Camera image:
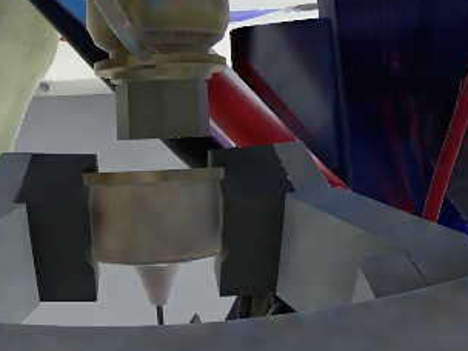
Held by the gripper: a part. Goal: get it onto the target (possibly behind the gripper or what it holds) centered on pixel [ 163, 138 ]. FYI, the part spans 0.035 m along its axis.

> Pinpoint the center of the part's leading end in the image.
(153,172)

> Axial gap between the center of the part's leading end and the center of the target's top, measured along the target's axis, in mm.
4.8 mm

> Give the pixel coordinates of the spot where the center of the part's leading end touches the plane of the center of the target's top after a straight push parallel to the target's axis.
(151,138)

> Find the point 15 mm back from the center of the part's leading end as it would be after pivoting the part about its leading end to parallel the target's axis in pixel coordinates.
(157,274)

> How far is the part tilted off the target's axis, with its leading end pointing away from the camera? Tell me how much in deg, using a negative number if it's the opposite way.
4

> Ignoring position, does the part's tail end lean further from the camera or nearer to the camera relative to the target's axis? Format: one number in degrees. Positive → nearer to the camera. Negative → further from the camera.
4
